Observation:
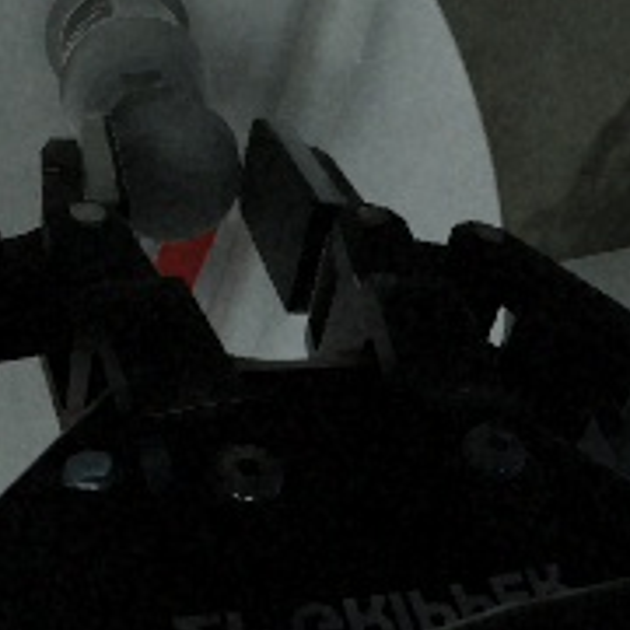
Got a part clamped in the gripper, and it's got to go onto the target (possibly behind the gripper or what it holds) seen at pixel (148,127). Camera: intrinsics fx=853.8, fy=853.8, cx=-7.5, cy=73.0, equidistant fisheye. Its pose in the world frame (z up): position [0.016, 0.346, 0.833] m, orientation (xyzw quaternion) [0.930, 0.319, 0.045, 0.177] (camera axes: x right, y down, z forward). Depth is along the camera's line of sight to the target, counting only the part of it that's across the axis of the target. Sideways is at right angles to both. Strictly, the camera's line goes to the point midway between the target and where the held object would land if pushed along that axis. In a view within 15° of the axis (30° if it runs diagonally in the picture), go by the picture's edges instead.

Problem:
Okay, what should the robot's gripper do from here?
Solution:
Shift the part 2 mm to the left and 2 mm further from the camera. Then push it straight on.

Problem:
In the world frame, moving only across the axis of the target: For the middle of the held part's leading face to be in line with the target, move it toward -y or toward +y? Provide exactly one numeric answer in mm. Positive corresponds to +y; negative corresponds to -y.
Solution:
-2

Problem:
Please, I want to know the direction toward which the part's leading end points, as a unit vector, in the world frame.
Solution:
[-0.01, 0.00, -1.00]

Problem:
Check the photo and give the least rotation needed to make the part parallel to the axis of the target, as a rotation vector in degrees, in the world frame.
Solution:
[0, -1, 0]

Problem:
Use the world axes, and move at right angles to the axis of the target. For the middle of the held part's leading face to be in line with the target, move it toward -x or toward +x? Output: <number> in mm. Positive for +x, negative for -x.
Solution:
+1

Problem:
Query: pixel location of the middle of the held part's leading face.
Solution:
(169, 165)

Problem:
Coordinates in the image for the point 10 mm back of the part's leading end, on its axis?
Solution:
(177, 189)

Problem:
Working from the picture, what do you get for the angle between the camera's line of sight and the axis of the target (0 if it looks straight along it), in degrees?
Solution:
26

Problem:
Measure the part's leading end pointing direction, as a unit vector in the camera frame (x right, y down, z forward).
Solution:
[0.02, -0.37, 0.93]

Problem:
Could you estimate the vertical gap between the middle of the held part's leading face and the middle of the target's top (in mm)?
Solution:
24

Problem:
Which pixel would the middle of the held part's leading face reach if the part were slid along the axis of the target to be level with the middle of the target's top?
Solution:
(153, 119)

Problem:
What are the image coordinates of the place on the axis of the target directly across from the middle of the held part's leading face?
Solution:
(163, 174)
